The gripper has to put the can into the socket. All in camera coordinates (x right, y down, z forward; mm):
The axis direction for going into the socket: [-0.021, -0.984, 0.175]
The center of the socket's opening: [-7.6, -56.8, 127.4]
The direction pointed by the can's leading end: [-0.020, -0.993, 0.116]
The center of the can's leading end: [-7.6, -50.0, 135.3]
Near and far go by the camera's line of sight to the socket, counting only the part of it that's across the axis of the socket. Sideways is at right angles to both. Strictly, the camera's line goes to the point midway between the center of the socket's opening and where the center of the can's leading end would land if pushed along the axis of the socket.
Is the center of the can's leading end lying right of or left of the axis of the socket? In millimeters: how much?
Right, 0.3 mm
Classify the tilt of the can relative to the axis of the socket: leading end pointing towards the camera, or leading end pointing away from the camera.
Towards
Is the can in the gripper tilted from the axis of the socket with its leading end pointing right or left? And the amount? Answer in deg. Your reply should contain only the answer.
0 degrees
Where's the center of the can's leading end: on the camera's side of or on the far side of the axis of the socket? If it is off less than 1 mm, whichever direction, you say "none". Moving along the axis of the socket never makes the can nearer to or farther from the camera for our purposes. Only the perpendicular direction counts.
Far side
